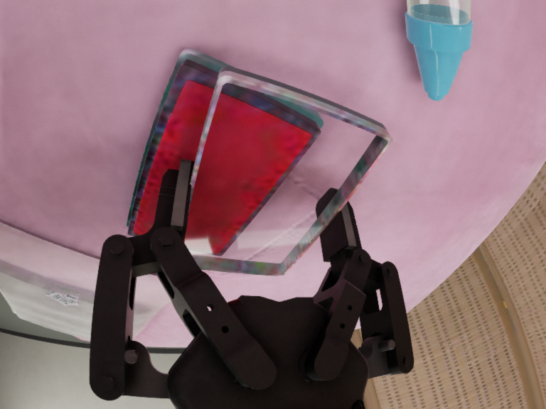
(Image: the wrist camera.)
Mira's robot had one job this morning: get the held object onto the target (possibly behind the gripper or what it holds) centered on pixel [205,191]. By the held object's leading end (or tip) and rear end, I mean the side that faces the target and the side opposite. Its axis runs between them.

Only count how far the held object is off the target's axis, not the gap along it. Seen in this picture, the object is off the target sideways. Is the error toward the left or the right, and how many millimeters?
Toward the right, 30.5 mm

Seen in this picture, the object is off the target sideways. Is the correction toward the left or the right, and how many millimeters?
Toward the left, 30.5 mm

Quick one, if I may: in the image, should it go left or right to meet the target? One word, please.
left

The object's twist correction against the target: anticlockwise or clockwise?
The twist correction is clockwise.

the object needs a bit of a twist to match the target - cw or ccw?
cw

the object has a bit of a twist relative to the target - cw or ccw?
ccw
